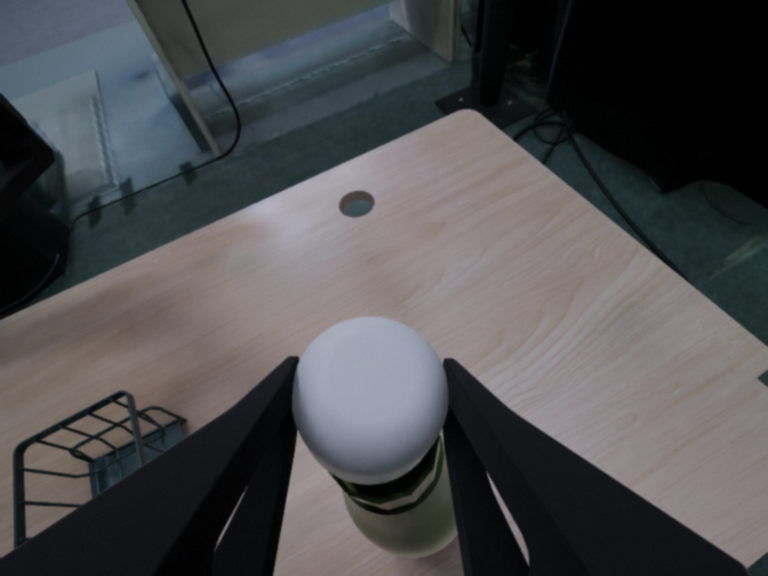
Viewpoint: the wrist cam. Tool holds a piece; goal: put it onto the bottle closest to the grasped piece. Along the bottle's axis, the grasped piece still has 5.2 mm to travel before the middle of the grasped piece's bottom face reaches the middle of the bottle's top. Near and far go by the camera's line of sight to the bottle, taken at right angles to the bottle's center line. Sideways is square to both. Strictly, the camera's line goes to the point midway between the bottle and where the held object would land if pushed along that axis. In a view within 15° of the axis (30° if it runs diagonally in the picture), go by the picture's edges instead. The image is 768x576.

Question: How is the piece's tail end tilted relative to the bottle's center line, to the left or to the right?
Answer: right

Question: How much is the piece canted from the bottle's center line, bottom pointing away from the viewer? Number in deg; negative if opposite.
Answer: 5

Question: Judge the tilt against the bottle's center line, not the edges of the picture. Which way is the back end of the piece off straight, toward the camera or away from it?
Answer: Toward the camera, by 5°.

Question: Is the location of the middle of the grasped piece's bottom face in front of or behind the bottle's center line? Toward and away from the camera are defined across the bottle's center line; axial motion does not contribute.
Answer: behind

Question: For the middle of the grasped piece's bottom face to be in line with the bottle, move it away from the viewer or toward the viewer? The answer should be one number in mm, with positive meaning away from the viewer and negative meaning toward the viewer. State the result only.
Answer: -7.8

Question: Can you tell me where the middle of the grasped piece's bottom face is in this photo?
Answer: [369, 409]

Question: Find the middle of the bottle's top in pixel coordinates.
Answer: [379, 436]

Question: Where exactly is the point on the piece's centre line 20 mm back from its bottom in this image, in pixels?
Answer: [371, 389]

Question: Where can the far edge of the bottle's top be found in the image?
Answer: [353, 387]

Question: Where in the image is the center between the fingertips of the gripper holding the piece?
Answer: [371, 373]

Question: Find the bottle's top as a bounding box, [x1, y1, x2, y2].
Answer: [321, 379, 438, 503]

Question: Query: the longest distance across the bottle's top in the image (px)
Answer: 124

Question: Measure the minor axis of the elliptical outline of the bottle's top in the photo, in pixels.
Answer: 115

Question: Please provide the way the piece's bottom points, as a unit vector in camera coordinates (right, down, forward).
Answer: [-0.06, 0.52, 0.85]

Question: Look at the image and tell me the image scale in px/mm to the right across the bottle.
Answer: 3.2

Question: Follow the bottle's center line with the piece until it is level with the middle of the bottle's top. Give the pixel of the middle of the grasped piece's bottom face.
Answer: [371, 413]

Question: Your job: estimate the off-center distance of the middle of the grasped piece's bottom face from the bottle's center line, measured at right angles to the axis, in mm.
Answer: 7.9
